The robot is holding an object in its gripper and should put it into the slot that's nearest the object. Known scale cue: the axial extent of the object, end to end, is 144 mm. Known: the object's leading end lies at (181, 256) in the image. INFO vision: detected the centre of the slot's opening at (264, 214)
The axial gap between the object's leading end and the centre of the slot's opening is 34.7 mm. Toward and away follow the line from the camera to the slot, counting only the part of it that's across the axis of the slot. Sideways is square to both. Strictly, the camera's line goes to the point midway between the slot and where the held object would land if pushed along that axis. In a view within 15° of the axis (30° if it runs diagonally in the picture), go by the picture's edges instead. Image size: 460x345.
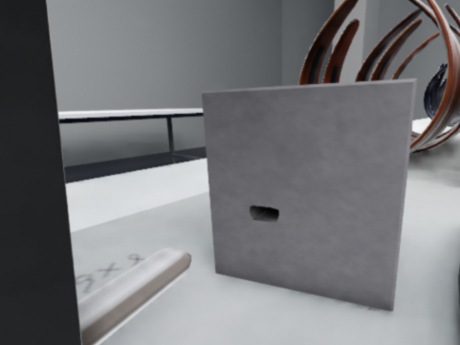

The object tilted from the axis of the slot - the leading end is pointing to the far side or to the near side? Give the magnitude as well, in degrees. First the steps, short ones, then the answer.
Leading end at (181, 256)
10 mm back along its center line: (141, 285)
If it were straight, that would be at (143, 282)
The difference has a component of 3.8 px to the far side
At about 3.81 px/mm, that's 3.8 / 3.81 = 1.0 mm
Its tail end leans asin(1.0 / 10) = 6° that way, so its leading end points to the near side
Answer: near side, 6°
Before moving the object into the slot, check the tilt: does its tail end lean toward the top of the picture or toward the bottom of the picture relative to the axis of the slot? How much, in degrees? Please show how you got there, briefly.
Leading end at (181, 256)
10 mm back along its center line: (141, 285)
If it were straight, that would be at (143, 282)
The difference has a component of 1.0 px toward the bottom of the picture
At about 5.89 px/mm, that's 1.0 / 5.89 = 0.2 mm
Its tail end leans asin(0.2 / 10) = 1° that way, so its leading end points toward the top of the picture
Answer: down, 1°
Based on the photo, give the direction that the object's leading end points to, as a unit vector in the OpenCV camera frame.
[0.47, -0.34, 0.82]
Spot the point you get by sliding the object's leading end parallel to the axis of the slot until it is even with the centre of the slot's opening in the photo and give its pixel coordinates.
(255, 205)
